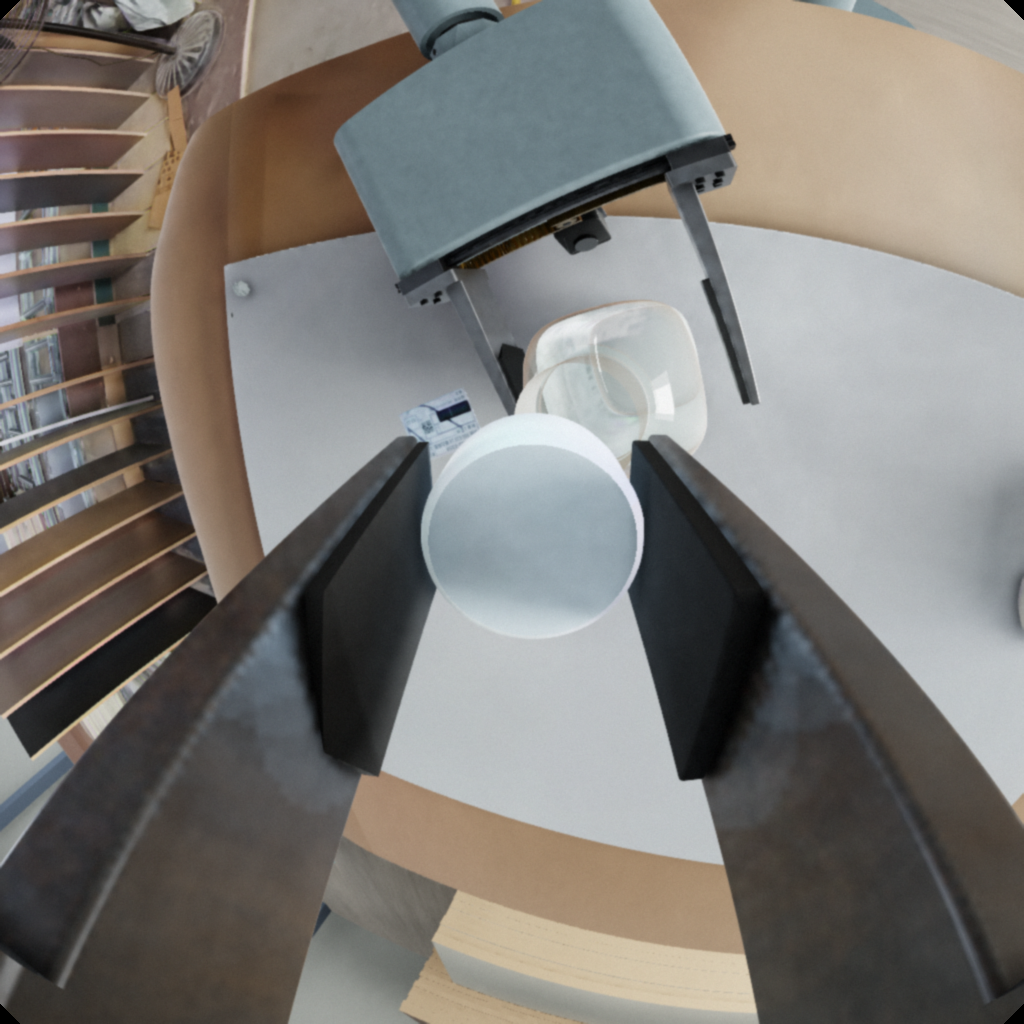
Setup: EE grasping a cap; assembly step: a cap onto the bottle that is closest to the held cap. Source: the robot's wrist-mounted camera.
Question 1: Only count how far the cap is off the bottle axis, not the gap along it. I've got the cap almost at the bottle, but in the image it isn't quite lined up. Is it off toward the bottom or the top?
bottom

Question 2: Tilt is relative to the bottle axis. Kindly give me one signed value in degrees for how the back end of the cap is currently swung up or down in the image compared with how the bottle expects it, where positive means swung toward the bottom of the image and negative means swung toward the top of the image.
-4°

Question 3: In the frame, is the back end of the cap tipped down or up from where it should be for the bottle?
up

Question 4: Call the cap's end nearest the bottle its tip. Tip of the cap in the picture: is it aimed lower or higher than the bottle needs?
lower

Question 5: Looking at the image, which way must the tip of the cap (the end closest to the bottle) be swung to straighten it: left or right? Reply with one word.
right

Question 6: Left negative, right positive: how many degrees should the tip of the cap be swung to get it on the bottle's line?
18°
